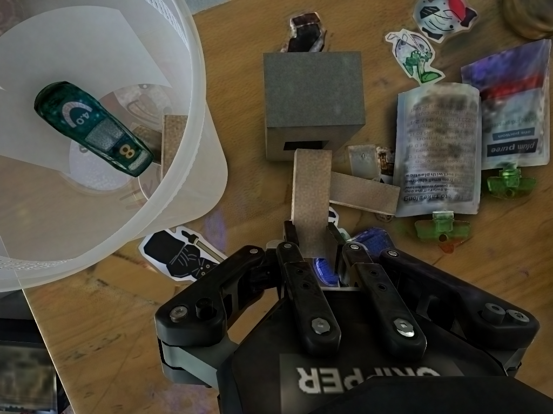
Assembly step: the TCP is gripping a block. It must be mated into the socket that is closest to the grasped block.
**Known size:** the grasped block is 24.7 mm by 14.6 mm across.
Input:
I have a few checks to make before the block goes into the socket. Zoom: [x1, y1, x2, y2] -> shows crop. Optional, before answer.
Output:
[230, 80, 420, 270]
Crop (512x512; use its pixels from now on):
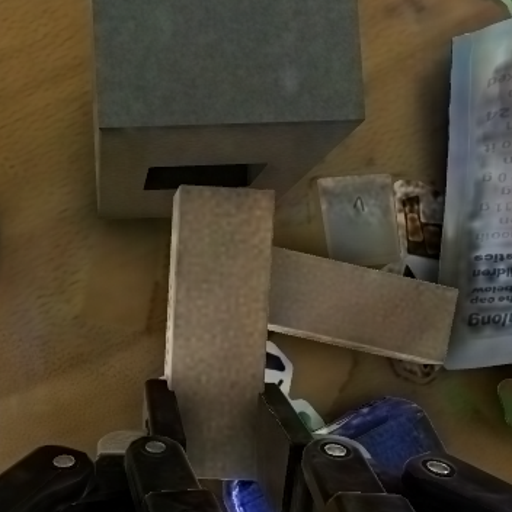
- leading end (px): (222,192)
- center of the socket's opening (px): (202,177)
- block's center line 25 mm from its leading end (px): (217,286)
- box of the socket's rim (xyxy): [142, 162, 268, 190]
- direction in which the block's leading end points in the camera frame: [0.05, -1.00, -0.04]
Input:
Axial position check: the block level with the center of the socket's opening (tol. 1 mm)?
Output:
no
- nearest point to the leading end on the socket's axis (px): (203,194)
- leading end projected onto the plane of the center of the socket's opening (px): (221,175)
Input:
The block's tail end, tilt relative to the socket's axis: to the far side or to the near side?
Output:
far side
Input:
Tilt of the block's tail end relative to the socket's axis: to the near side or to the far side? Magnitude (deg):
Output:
far side, 3°
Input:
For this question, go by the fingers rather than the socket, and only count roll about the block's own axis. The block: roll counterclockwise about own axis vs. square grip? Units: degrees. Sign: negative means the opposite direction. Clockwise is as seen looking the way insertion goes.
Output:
0
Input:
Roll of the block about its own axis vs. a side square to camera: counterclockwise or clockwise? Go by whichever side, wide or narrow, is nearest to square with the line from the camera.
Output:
clockwise
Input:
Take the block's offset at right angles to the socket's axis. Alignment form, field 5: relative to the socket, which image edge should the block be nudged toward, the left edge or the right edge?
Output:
Left edge
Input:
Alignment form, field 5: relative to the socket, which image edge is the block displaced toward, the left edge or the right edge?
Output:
Right edge
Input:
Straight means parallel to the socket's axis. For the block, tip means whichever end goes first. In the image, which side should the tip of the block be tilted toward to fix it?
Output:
Left
